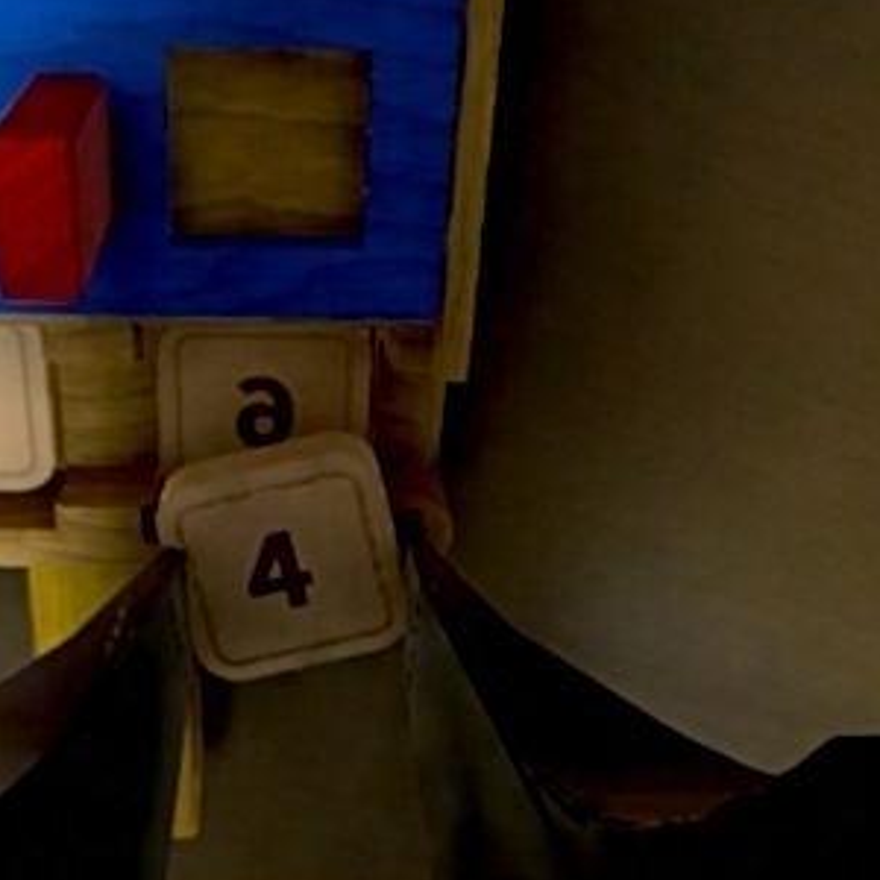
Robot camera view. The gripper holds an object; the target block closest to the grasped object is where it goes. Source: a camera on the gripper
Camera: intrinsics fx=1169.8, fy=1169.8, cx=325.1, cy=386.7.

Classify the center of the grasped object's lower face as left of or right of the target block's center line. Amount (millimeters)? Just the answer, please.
3 mm right

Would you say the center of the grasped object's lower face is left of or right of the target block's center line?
Right

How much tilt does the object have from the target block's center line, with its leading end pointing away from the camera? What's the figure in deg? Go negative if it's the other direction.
10

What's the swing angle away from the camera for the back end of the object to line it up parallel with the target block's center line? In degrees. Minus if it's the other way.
10

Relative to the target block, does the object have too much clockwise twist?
No.

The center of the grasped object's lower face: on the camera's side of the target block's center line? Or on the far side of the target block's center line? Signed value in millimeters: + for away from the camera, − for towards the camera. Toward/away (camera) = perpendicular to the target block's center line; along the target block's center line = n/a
14

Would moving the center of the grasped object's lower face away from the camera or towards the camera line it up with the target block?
Towards

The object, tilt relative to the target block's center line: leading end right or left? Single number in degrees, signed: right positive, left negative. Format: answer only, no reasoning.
1

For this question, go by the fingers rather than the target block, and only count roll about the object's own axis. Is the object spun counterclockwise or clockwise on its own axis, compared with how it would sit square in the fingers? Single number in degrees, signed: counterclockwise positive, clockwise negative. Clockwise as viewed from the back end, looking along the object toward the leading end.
13

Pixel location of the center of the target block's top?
(263, 412)

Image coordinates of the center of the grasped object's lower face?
(286, 544)

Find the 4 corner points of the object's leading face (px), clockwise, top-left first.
(151, 471), (366, 420), (414, 612), (211, 659)

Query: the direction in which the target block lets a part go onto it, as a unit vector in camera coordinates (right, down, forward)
[-0.04, -0.47, 0.88]

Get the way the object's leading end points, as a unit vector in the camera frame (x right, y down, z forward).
[-0.02, -0.31, 0.95]

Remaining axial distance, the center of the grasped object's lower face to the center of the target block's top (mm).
10 mm

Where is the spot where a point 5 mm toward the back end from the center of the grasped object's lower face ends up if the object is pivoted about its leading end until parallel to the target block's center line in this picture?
(286, 567)

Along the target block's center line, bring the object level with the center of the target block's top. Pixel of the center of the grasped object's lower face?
(285, 501)
